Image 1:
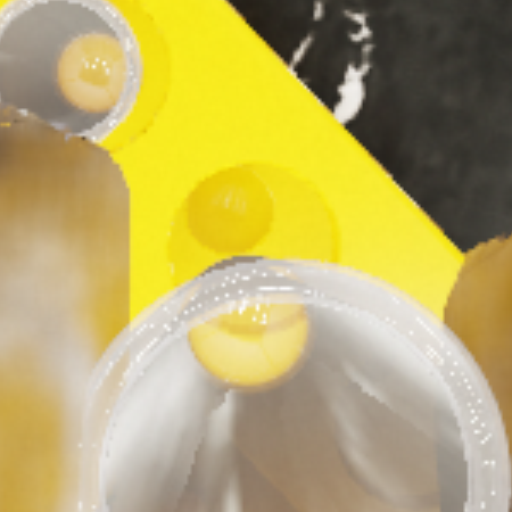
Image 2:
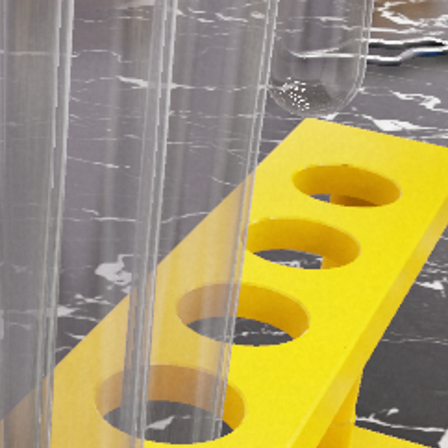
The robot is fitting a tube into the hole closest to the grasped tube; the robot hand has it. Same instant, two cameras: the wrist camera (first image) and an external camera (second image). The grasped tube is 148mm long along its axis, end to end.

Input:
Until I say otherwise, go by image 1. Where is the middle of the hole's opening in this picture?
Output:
[253, 248]
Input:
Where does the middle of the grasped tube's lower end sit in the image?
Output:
[246, 322]
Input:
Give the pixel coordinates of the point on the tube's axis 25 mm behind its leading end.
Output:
[249, 332]
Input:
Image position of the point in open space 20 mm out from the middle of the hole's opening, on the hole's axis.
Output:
[262, 263]
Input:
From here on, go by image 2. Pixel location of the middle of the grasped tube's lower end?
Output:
[309, 113]
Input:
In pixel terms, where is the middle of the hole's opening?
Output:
[242, 312]
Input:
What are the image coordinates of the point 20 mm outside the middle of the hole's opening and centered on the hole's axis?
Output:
[258, 199]
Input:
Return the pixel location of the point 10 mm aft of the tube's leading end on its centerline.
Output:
[315, 49]
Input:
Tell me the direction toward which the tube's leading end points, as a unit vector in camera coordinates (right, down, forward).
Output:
[-0.03, 0.79, 0.61]
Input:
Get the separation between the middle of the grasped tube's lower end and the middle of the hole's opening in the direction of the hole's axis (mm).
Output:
35
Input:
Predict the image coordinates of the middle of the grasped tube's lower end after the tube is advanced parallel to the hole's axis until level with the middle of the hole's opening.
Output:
[278, 315]
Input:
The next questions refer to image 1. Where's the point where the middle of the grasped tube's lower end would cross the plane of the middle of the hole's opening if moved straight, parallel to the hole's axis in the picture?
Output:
[233, 289]
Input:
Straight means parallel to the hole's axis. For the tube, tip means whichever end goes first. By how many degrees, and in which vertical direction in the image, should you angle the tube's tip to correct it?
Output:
5° up
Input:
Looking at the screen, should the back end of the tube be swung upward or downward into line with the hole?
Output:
downward
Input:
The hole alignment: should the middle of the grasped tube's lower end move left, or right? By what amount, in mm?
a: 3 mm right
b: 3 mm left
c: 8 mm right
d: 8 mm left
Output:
a
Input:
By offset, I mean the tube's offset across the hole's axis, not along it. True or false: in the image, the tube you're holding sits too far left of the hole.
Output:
True
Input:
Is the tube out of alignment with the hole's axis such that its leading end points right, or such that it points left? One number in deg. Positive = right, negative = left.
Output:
2
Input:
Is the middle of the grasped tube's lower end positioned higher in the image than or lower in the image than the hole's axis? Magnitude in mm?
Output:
5 mm lower
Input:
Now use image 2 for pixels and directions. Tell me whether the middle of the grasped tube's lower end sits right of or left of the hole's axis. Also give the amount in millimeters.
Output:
6 mm right
